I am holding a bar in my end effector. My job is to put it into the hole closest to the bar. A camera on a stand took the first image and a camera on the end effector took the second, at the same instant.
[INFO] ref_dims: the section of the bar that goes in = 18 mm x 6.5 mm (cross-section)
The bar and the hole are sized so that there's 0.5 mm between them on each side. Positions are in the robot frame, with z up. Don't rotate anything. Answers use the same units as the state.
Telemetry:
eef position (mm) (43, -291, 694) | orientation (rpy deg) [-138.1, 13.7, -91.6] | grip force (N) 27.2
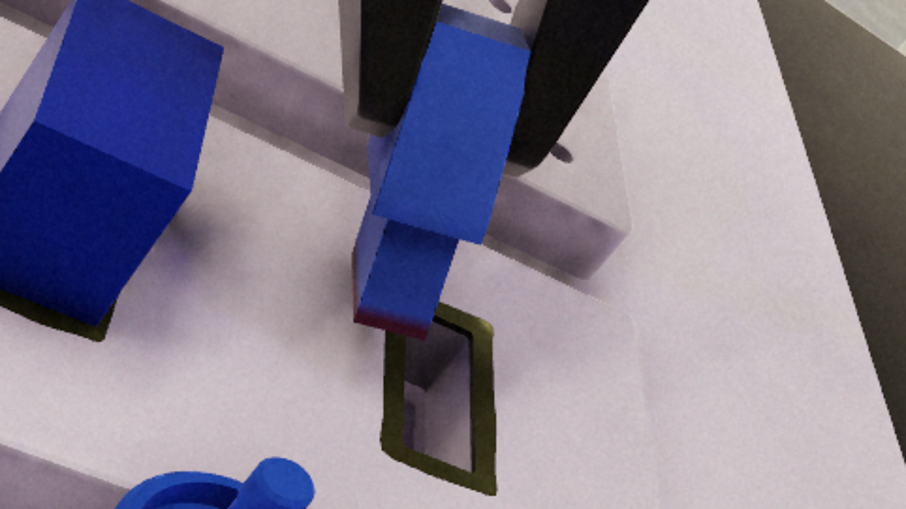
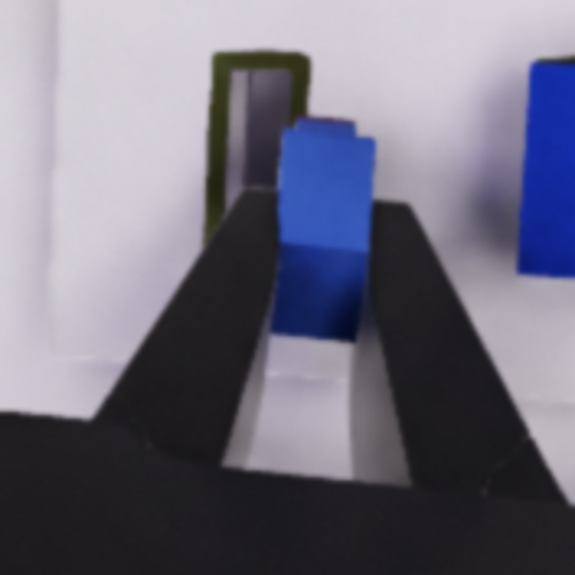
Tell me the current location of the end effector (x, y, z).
(43, -291, 694)

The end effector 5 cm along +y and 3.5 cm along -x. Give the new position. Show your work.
Now at (43, -291, 694)
Move by (-35, 50, 0)
x: 43 - 35 = 8
y: -291 + 50 = -241
z: 694 + 0 = 694
Answer: (8, -241, 694)
